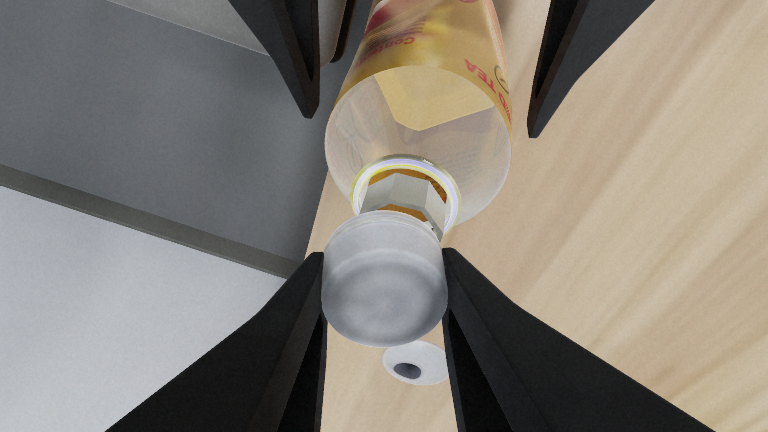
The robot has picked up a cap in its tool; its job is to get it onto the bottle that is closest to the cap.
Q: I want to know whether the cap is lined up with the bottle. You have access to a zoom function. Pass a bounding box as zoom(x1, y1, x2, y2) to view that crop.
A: zoom(240, 180, 460, 400)
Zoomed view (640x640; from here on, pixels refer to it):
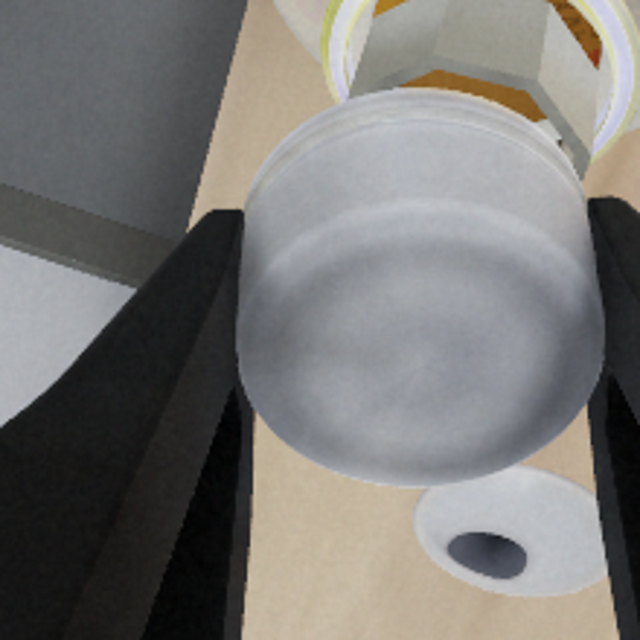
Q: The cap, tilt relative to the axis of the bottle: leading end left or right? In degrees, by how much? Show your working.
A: Leading end at (415, 236)
10 mm back along its center line: (419, 312)
If it were straight, that would be at (395, 320)
The difference has a component of 21.5 px right
At about 12.52 px/mm, that's 21.5 / 12.52 = 1.7 mm
Its back end leans asin(1.7 / 10) = 10° that way, so its leading end points left
Answer: Left, 10 deg
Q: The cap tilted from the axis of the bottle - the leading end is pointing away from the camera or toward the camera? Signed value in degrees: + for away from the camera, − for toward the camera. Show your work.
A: If it were straight, the cap would be seen about 44° from end-on
It's seen about 37° from end-on
Its back end leans 44 - 37 = 7° toward the camera, so its leading end points away from the camera
Answer: 7
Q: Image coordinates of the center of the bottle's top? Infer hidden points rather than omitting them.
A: (459, 163)
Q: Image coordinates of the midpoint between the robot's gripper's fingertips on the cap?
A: (416, 259)
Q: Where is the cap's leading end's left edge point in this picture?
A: (241, 215)
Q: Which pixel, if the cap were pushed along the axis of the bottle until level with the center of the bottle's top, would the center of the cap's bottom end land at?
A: (432, 166)
